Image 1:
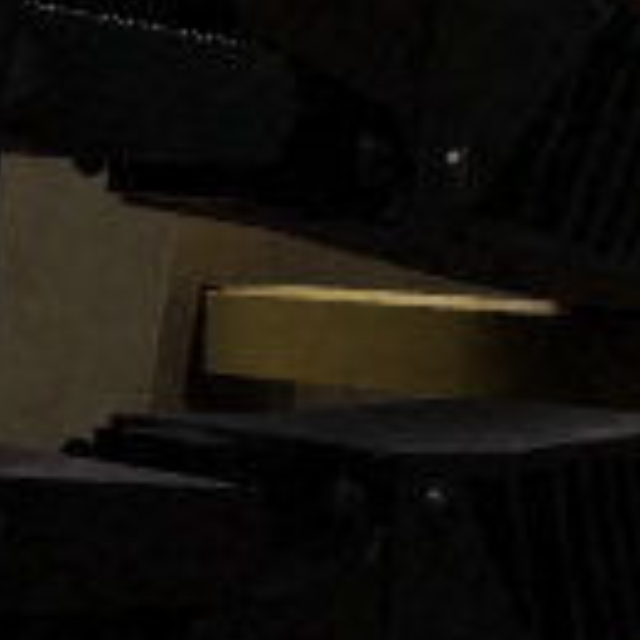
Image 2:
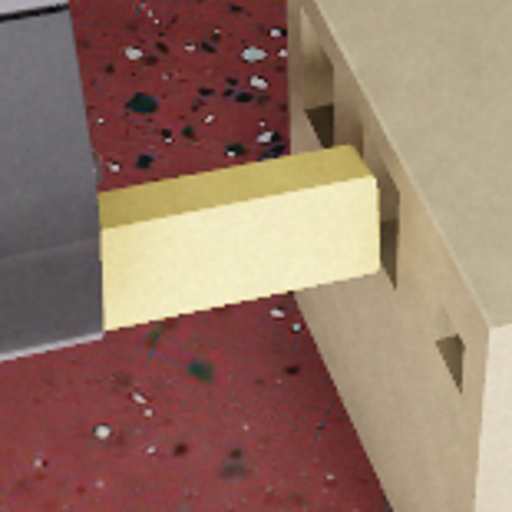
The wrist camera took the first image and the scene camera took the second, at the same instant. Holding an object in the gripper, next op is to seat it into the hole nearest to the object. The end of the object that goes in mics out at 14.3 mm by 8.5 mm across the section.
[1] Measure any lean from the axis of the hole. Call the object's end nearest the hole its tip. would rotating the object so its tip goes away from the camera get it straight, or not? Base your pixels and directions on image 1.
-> no
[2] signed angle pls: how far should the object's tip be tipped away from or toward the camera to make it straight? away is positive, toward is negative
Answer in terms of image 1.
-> -2°
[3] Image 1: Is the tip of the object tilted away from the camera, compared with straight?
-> Yes
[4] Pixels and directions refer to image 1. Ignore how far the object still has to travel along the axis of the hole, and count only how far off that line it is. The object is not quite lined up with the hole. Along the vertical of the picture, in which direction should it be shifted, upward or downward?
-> Downward
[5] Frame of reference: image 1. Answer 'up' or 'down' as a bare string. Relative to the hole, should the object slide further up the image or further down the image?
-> down
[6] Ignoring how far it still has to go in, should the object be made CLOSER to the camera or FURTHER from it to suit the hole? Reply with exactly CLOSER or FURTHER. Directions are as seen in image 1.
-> FURTHER
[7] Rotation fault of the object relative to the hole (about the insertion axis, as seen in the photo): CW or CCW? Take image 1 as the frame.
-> CCW
